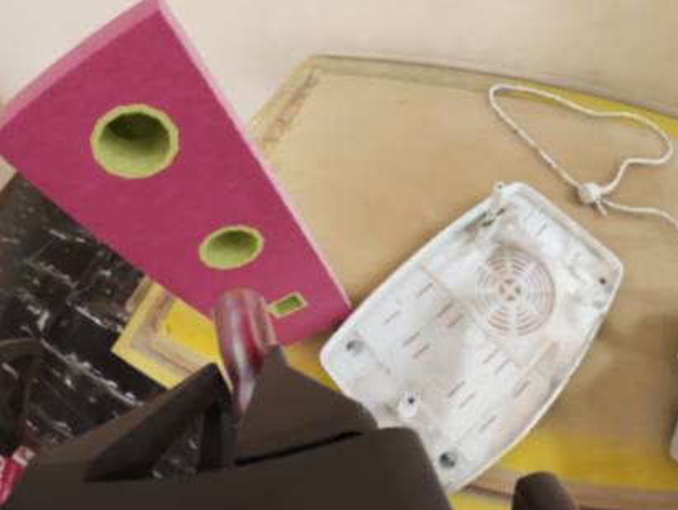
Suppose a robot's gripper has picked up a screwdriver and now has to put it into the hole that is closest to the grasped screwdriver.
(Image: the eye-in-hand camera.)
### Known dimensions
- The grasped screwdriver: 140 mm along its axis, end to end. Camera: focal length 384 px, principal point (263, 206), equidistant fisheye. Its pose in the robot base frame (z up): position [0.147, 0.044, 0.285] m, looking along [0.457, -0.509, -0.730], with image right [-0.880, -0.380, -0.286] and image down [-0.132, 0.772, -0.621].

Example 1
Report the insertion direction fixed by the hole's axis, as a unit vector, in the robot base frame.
[0.62, -0.78, 0.00]
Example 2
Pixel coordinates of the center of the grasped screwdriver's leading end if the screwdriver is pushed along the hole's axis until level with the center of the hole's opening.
(218, 225)
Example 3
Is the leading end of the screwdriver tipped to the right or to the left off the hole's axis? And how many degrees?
2 degrees right
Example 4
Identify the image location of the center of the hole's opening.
(231, 248)
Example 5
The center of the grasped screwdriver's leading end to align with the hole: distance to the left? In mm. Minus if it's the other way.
-3
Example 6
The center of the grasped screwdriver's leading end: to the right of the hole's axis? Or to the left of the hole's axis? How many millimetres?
3 mm left
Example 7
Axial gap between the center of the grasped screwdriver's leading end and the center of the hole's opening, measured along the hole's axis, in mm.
38 mm
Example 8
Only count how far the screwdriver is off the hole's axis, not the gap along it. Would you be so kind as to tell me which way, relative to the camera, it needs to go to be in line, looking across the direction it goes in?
Away from the camera
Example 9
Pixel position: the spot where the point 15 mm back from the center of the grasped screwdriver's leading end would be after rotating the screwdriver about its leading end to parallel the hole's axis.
(245, 330)
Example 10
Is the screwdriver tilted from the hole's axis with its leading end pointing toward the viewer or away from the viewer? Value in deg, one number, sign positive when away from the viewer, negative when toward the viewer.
-5
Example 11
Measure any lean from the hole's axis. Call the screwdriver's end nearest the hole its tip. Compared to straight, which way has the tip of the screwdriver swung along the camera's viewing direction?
Toward the camera
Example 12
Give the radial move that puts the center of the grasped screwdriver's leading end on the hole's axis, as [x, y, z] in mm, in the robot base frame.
[0.5, 0.4, -18.2]
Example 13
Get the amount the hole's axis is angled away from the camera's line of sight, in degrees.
52
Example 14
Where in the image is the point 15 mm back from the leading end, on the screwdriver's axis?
(243, 332)
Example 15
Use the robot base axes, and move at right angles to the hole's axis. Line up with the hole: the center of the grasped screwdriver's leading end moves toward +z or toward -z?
-z
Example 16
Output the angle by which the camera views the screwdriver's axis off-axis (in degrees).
64
